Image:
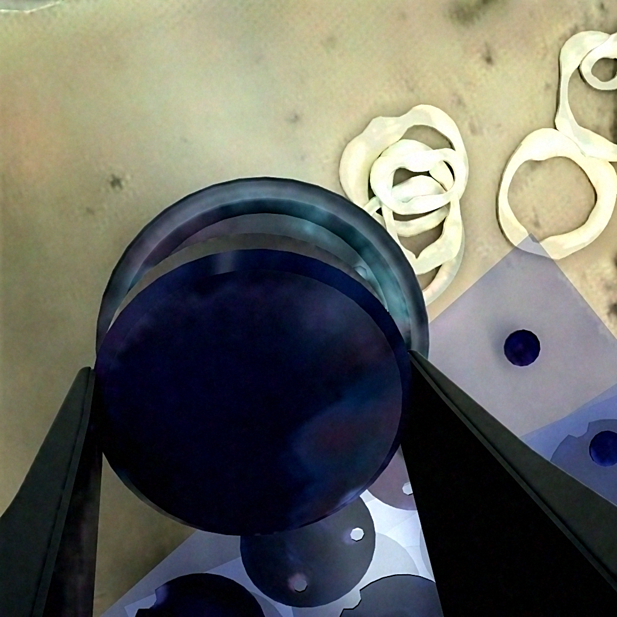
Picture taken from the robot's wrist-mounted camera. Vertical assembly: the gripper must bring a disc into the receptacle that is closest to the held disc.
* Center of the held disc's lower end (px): [253, 377]
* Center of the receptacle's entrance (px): [267, 346]
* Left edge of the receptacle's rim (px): [118, 348]
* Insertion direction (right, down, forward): [-0.12, -0.08, 0.99]
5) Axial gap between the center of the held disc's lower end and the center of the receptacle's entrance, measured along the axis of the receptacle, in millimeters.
Can't tell exactly when looking along the axis: about 0 to 14 mm. A look from the side would help.
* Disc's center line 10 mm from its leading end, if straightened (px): [255, 387]
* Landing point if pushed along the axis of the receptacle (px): [251, 367]
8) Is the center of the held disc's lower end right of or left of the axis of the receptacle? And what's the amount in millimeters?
Left, 3.4 mm
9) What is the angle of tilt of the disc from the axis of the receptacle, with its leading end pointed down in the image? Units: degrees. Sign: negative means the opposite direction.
-16
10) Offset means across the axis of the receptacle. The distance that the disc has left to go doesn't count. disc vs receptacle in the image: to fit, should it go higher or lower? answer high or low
high
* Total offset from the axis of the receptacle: 5.7 mm
